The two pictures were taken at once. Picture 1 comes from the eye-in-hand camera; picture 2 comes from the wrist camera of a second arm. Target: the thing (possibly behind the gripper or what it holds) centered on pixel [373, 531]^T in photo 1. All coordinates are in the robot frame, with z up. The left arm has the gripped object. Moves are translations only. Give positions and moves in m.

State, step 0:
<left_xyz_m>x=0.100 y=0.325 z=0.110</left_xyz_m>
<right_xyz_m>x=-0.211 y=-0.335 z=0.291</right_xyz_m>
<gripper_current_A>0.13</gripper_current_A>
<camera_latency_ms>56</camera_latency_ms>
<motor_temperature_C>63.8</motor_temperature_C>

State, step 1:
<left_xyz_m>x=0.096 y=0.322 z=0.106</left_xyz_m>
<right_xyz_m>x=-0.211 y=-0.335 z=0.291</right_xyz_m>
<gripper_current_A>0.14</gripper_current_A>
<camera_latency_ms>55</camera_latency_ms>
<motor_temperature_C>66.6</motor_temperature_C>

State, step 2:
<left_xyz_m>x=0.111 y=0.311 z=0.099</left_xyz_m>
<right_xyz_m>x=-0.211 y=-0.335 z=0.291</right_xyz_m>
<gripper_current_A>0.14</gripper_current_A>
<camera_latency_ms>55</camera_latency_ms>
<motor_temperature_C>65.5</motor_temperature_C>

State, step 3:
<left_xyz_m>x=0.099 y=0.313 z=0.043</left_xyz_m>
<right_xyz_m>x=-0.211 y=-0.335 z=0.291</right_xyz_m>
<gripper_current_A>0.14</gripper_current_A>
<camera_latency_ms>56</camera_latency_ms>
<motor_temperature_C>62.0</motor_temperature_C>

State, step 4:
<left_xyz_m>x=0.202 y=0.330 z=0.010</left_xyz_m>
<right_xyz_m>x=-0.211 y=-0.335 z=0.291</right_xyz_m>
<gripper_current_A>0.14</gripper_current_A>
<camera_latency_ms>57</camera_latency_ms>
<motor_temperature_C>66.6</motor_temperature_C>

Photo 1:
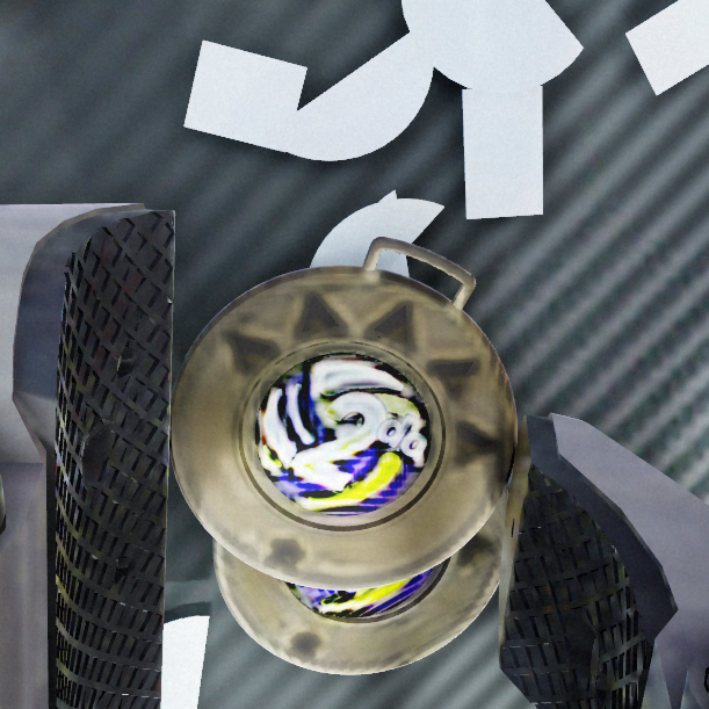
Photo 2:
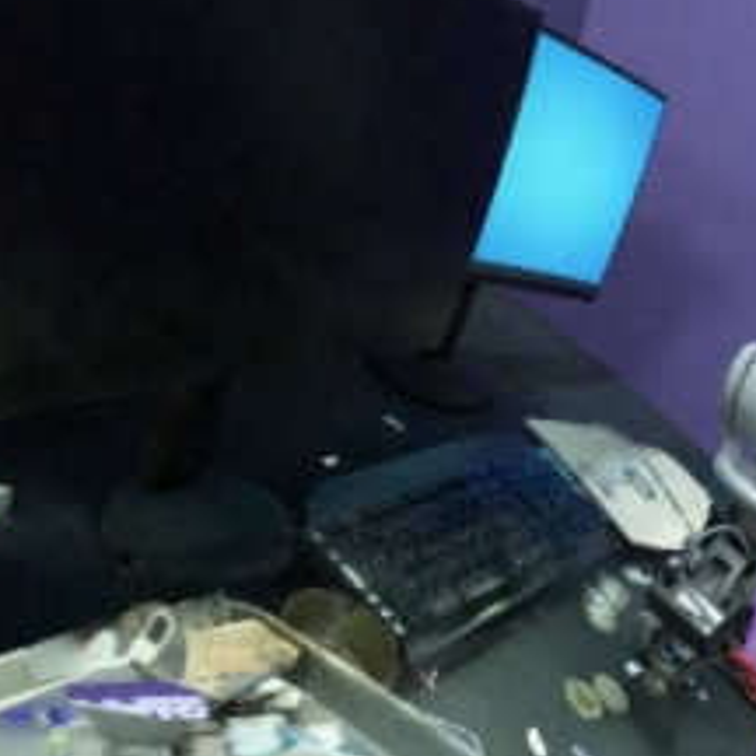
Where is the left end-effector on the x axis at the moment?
0.202 m
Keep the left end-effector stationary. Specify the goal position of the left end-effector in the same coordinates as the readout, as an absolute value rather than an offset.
x=0.202 y=0.330 z=0.010
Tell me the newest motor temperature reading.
66.6 C
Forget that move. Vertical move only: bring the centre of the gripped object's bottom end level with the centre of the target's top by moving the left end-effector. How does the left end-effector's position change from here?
x=0.000 y=0.000 z=-0.008
